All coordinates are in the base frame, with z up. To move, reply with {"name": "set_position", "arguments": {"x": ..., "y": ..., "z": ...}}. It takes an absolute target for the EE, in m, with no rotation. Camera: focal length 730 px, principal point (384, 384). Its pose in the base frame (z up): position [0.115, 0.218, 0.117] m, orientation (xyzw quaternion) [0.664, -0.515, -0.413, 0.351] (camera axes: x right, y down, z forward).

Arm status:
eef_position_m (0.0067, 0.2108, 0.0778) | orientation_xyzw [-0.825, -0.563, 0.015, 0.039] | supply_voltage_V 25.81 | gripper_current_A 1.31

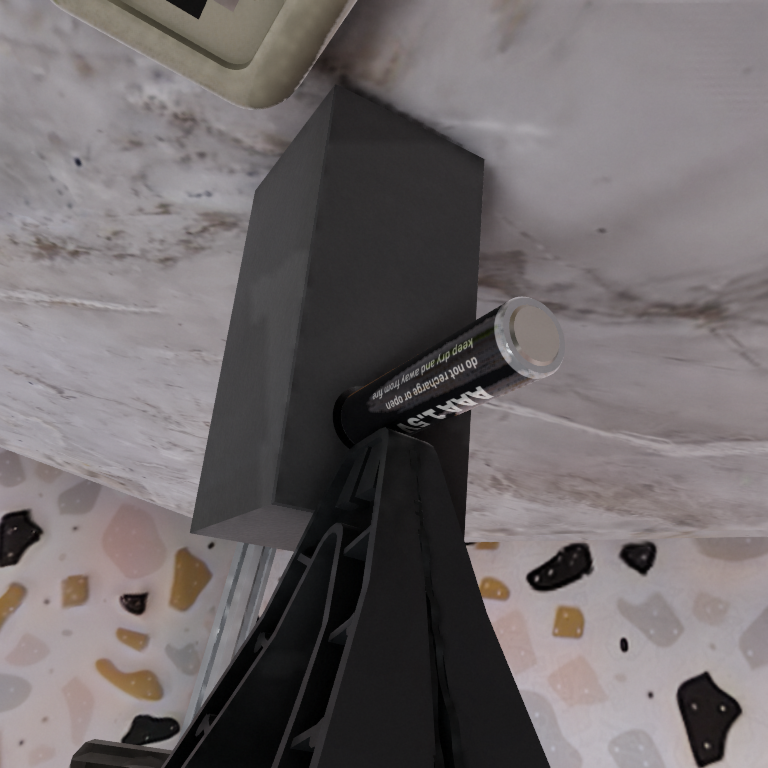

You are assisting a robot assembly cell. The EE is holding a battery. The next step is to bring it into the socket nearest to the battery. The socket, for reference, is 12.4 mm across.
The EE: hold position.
{"name": "set_position", "arguments": {"x": 0.0067, "y": 0.2108, "z": 0.0778}}
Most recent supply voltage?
25.81 V
